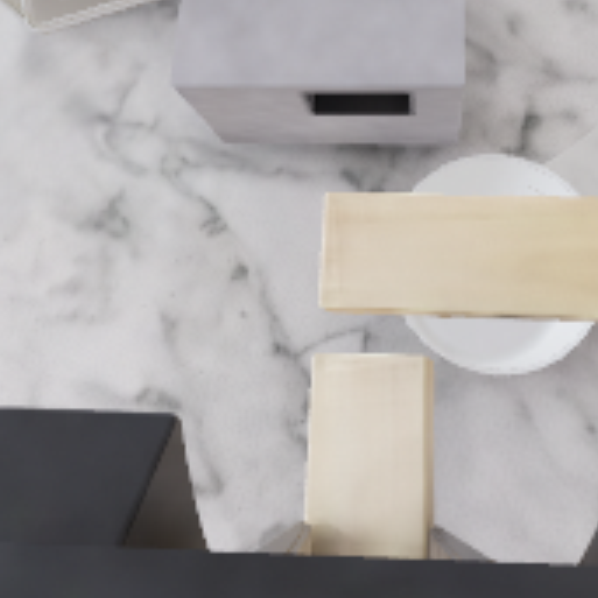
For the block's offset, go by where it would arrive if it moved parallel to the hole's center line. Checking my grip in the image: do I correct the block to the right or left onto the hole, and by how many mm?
Left, 5.7 mm
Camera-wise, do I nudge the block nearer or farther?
farther
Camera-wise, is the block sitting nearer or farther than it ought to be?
nearer
